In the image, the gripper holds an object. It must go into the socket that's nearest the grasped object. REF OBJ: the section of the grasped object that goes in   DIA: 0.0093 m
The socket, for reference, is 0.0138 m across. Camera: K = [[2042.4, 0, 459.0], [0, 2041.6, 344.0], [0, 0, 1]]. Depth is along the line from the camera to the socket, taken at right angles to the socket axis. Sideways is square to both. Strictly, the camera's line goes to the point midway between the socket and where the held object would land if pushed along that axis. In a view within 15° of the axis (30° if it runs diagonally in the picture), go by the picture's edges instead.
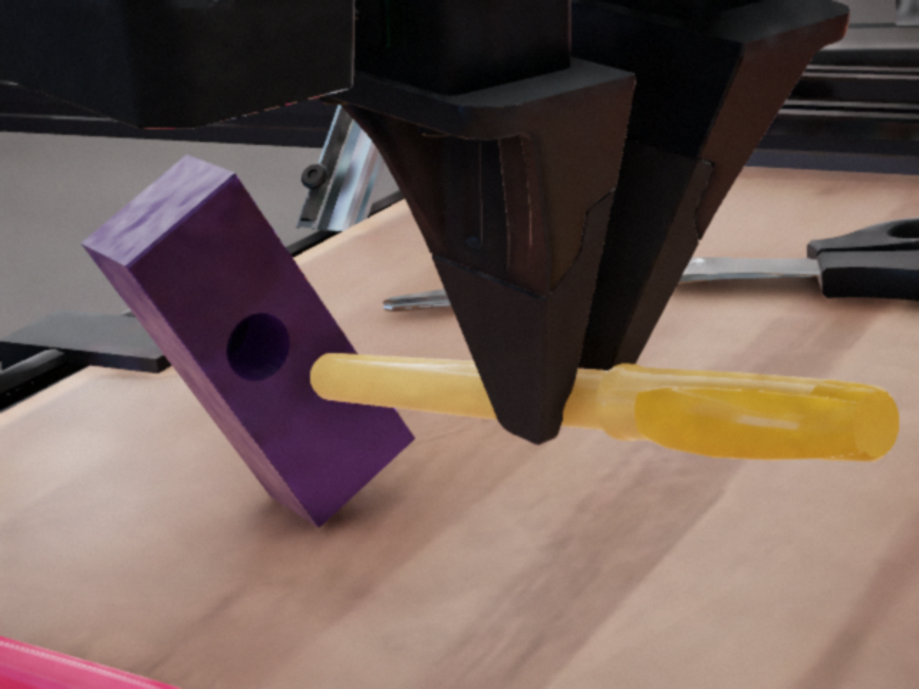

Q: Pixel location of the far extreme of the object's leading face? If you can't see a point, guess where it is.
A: (343, 385)
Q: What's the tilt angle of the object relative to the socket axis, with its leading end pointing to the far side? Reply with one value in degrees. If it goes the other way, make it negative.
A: -1
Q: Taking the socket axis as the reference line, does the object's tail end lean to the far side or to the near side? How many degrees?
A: far side, 1°
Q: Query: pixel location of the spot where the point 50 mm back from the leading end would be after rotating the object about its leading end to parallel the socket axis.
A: (465, 447)
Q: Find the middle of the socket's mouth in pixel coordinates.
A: (258, 347)
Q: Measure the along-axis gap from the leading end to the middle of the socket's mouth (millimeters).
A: 16.5 mm
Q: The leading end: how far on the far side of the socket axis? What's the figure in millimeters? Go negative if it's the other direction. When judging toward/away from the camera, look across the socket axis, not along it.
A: 6.6
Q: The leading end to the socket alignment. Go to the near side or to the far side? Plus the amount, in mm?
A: near side, 6.6 mm
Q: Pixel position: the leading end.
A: (326, 376)
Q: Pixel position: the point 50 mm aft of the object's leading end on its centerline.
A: (493, 390)
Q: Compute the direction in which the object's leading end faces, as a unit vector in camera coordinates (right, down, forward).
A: [-0.63, -0.04, 0.78]
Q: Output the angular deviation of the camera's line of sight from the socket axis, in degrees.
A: 31°
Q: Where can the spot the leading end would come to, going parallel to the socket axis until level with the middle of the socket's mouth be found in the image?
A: (286, 355)
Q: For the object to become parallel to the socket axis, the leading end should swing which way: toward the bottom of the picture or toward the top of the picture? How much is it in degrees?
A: up, 13°
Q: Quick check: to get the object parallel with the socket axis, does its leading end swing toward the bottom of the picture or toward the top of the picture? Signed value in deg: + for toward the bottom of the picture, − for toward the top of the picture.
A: -13
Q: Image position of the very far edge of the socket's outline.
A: (285, 361)
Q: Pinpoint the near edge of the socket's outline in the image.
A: (231, 333)
